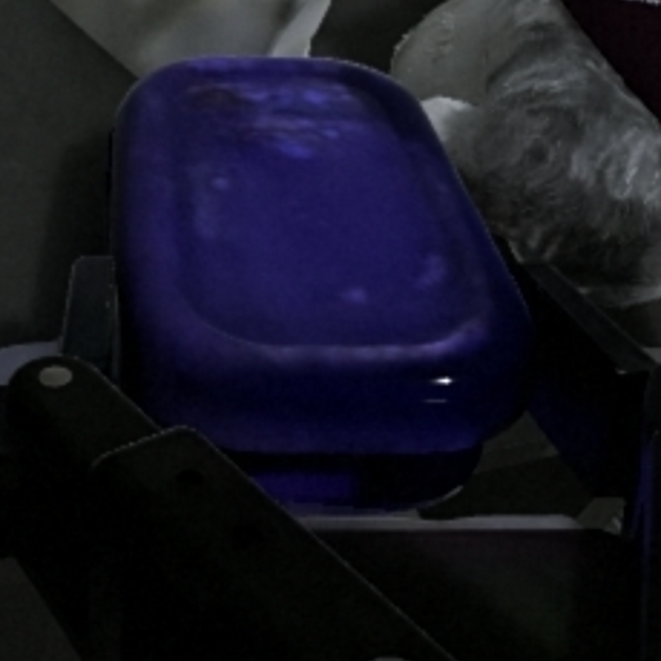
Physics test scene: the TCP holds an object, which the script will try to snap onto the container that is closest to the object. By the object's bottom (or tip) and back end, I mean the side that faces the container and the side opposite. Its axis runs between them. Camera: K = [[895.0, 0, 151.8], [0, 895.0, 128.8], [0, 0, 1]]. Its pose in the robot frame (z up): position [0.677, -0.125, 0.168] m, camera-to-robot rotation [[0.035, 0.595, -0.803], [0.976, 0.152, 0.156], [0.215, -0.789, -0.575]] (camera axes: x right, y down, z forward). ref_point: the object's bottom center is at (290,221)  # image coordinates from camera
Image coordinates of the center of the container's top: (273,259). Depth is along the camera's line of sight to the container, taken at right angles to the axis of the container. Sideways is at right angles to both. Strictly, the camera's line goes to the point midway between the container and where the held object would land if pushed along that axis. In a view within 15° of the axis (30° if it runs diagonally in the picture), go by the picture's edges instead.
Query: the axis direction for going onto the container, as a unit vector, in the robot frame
[0.00, 0.00, -1.00]

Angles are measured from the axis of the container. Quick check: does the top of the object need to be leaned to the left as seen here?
No.

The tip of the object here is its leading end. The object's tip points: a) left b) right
b

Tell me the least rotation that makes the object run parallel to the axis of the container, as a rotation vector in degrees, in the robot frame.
[-11, 4, 0]

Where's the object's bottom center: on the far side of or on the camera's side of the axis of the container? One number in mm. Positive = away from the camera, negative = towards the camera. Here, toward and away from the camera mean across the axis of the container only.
-5

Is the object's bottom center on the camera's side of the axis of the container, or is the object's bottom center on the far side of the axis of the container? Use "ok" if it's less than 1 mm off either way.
camera's side

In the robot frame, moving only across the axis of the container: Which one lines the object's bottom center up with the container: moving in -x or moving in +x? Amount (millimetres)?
-x, 4 mm

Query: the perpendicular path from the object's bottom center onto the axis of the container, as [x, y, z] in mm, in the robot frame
[-4.5, 1.6, 0.0]

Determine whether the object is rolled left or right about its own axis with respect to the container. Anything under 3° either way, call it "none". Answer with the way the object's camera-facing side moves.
none

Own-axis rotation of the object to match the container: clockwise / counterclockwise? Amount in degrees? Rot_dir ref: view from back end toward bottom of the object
counterclockwise, 1°
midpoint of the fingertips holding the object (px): (300,287)
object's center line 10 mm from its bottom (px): (296,181)
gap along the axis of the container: 15 mm
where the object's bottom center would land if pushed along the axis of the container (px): (269,273)
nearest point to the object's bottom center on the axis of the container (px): (295,207)
